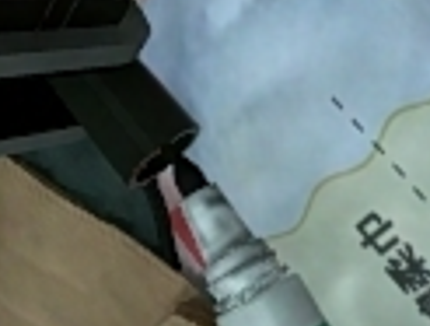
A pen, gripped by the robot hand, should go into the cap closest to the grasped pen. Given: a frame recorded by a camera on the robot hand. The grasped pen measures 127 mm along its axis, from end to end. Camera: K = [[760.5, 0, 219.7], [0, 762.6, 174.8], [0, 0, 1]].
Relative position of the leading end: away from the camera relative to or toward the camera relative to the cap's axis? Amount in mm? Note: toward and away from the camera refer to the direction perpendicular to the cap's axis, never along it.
Can't tell exactly from this view: somewhere between 6 mm toward and 6 mm away. A closer look or another angle would help.
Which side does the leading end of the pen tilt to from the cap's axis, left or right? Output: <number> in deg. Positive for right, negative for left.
10
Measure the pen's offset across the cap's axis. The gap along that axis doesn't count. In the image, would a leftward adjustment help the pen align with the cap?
Yes
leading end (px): (175, 155)
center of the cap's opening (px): (165, 157)
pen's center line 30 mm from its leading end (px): (266, 312)
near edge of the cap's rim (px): (159, 151)
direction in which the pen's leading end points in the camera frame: [-0.50, -0.85, 0.14]
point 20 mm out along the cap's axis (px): (239, 247)
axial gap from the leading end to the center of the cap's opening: 1 mm
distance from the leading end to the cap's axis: 3 mm
